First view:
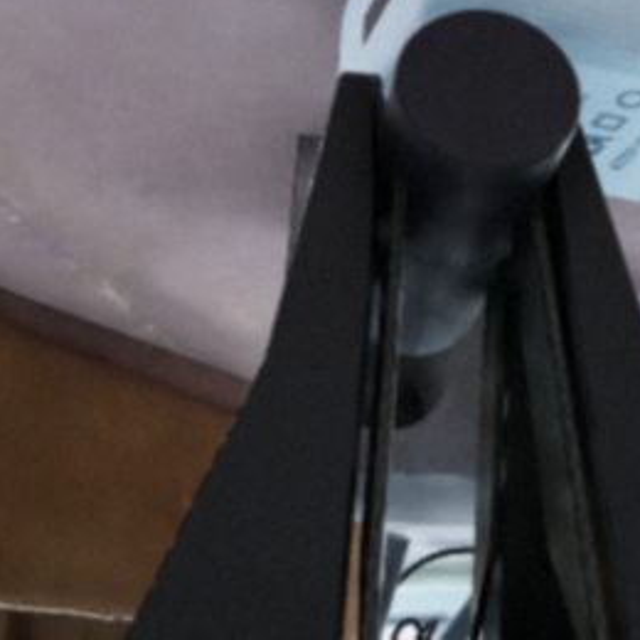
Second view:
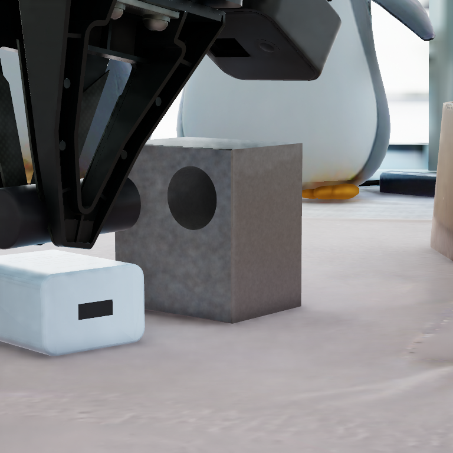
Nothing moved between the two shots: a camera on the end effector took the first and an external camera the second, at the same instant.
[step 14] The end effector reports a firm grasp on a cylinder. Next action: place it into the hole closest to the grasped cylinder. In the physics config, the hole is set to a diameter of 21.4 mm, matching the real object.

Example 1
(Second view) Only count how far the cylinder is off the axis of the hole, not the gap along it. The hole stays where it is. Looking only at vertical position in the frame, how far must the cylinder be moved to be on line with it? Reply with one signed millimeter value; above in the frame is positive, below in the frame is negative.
-2 mm

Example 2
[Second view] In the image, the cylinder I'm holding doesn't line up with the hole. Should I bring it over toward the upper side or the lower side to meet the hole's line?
lower
